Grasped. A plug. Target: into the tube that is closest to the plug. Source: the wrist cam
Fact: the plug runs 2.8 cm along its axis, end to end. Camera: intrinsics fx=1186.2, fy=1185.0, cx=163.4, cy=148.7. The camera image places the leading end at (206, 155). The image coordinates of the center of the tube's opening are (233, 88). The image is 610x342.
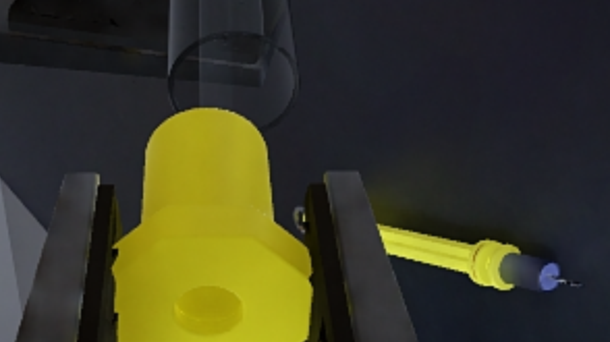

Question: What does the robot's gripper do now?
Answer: Shift the plug 4 mm to the right. Then slide it straight in.
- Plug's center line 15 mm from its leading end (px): (207, 231)
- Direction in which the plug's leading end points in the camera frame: [0.02, -0.62, 0.78]
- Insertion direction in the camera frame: [0.01, -0.63, 0.78]
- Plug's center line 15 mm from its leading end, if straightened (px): (208, 232)
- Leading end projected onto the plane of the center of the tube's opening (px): (204, 89)
